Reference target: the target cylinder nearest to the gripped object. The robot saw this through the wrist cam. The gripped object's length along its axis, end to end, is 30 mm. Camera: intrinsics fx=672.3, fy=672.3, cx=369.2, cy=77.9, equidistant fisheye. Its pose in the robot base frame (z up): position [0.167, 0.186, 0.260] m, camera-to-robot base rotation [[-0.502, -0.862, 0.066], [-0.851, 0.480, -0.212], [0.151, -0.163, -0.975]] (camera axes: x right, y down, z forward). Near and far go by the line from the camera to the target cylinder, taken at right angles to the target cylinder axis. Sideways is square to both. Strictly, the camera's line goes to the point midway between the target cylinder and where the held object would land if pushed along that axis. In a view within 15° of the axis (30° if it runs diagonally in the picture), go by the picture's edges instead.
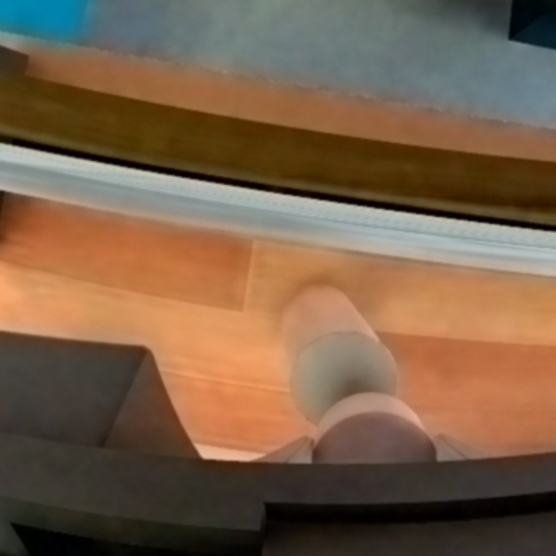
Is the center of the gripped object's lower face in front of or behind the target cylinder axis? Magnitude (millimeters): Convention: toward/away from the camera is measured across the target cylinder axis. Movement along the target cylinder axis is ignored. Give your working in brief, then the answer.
Leading end at [370, 444], target cylinder at [344, 383]
Gap along the axis ≈ 9.3 mm
Pushed straight on, it lands at [364, 432]
Its miss has a component of 53.4 px away from the viewer
Scale that way ≈ 3.37 px/mm
Offset = 53.4 / 3.37 = 15.8 mm
Final answer: Behind, 15.8 mm
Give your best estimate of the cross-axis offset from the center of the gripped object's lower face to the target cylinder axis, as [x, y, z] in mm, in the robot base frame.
[15.6, -2.9, 0.0]
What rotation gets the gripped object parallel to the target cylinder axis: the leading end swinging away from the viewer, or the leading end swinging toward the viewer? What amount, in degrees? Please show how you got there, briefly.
If it were straight, the gripped object would be seen about 23° from end-on
It's seen about 13° from end-on
Its back end leans 23 - 13 = 10° toward the viewer, so its leading end points away from the viewer
Final answer: Toward, 10 deg
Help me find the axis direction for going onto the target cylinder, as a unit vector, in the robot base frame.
[0.00, 0.00, -1.00]
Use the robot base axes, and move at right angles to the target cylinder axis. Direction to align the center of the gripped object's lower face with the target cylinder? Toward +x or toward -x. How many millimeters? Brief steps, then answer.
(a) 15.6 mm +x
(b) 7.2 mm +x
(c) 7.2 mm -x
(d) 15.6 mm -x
Move to the right ≈ 0.2 mm, along [-0.17, -0.99, 0.00]
Move away from the viewer ≈ -15.8 mm, along [-0.99, 0.17, 0.00]
x: 0.2 × -0.17 + -15.8 × -0.99 = 15.6 mm
Final answer: a
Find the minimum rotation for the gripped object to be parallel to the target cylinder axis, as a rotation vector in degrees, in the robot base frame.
[1, -11, 0]
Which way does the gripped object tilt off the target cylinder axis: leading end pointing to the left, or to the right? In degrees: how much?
Right, 3 deg
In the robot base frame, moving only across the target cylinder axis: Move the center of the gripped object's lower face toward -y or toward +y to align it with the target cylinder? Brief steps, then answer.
Move to the right ≈ 0.2 mm, along [-0.17, -0.99, 0.00]
Move away from the viewer ≈ -15.8 mm, along [-0.99, 0.17, 0.00]
y: 0.2 × -0.99 + -15.8 × 0.17 = -2.9 mm
Final answer: -y
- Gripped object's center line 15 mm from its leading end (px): [372, 458]
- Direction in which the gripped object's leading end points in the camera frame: [-0.04, 0.31, 0.95]
